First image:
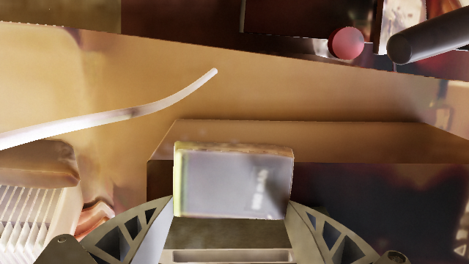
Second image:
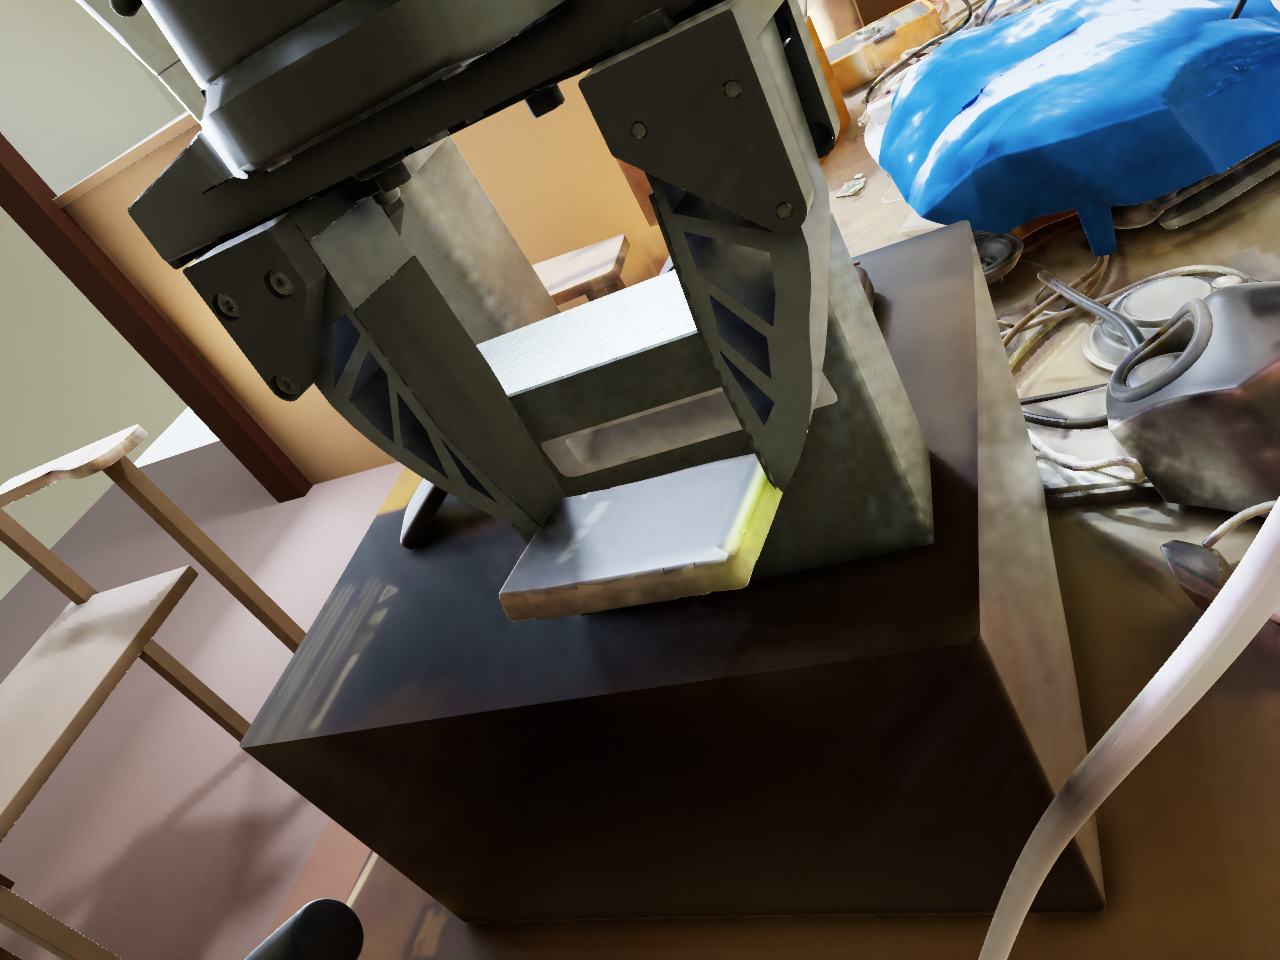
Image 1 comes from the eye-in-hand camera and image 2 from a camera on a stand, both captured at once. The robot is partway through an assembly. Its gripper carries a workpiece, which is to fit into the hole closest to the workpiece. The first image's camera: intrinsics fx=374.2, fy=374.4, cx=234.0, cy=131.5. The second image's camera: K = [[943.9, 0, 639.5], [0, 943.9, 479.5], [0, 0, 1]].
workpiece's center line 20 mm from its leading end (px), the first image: [231, 181]
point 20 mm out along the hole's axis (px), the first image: [231, 220]
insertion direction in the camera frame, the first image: [0.00, 0.97, 0.26]
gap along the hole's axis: 22.0 mm
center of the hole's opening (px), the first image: [231, 255]
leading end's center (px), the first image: [230, 216]
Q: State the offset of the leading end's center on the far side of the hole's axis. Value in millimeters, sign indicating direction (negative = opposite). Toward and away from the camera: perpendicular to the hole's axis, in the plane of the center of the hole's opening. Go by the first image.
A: 0.2
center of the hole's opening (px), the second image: [680, 423]
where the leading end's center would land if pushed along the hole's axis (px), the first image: [231, 255]
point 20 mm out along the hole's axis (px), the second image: [666, 477]
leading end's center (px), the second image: [665, 483]
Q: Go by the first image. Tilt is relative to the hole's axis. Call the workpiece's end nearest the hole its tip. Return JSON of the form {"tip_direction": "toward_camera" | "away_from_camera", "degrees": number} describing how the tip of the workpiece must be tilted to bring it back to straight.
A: {"tip_direction": "toward_camera", "degrees": 7}
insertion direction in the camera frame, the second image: [0.20, -0.65, 0.73]
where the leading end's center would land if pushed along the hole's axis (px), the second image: [681, 424]
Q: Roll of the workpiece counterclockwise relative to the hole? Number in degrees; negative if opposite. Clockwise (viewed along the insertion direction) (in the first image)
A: -1
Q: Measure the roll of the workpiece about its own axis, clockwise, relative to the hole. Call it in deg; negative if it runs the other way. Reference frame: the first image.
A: 1
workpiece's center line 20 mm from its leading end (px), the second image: [642, 537]
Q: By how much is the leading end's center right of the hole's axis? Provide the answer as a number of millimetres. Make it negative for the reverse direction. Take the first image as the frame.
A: -0.1
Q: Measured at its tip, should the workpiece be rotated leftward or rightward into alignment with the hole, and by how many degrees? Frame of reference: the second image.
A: Leftward, 5°
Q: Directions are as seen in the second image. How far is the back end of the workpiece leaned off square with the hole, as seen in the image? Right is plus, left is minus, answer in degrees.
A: -5°
